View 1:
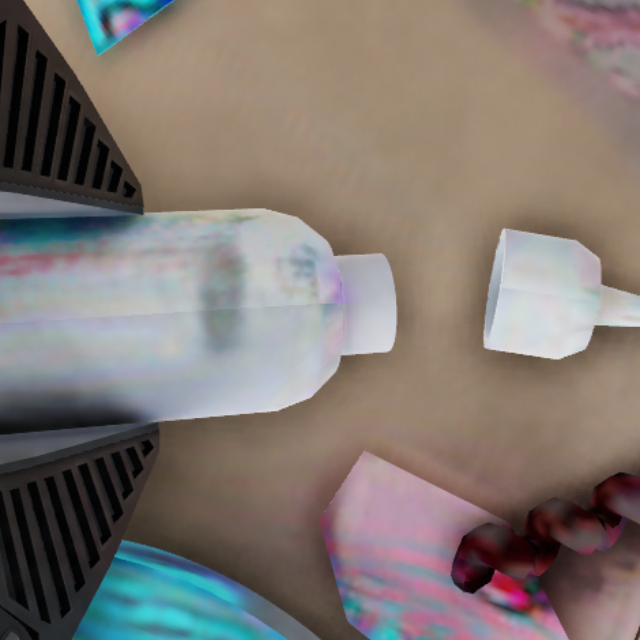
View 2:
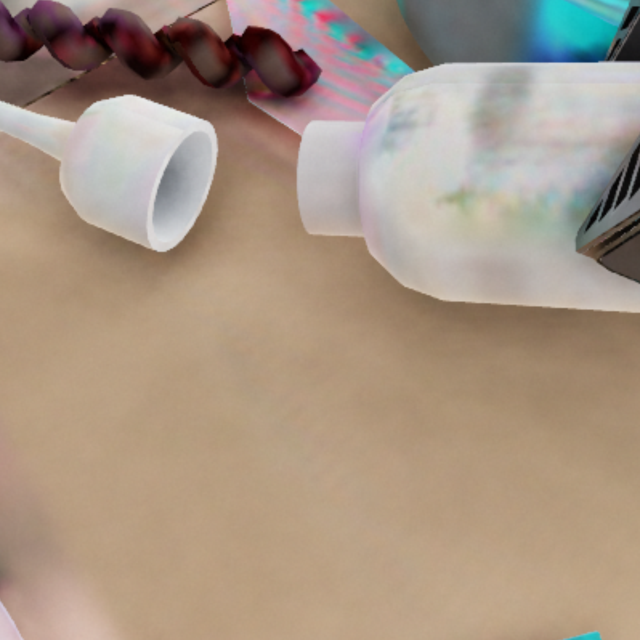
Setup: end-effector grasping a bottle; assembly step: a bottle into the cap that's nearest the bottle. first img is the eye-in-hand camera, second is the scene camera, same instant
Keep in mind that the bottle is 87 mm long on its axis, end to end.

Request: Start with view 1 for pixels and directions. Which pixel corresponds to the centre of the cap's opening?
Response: (494, 288)
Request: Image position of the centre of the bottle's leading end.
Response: (383, 302)
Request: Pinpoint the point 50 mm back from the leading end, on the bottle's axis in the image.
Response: (47, 324)
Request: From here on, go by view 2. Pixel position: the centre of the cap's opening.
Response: (183, 186)
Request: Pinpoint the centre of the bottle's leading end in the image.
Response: (313, 177)
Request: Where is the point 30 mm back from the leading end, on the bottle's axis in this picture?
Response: (540, 183)
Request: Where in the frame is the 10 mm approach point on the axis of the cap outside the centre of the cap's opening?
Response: (245, 210)
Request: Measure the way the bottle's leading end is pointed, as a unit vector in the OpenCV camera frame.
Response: [-0.92, 0.01, 0.40]
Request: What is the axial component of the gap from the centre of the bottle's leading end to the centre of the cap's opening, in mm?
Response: 18 mm
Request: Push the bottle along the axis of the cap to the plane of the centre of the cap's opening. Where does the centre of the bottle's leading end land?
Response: (202, 137)
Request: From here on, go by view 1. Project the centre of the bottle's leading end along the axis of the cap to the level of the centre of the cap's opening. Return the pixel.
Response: (493, 319)
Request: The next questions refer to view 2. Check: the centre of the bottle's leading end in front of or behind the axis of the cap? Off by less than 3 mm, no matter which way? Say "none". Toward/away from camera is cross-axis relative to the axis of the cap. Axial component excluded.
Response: none
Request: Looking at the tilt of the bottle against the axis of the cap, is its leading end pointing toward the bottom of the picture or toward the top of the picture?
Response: Down
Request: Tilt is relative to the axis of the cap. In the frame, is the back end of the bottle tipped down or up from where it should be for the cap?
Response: up
